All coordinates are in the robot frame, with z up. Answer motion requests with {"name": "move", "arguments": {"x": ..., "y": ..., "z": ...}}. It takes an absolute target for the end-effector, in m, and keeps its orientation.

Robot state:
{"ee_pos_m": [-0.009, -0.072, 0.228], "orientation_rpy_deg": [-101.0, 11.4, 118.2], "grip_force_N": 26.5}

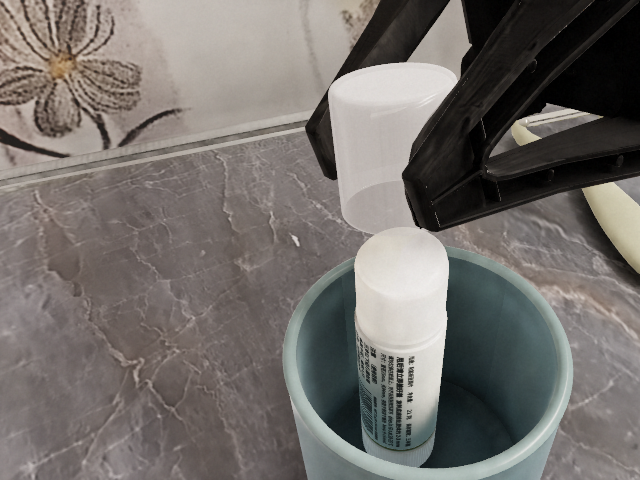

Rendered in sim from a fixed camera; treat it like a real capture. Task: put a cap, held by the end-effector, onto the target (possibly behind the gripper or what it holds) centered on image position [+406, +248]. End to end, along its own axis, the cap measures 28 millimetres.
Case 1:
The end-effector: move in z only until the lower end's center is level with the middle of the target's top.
{"name": "move", "arguments": {"x": -0.009, "y": -0.072, "z": 0.210}}
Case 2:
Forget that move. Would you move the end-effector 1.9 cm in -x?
{"name": "move", "arguments": {"x": -0.028, "y": -0.072, "z": 0.228}}
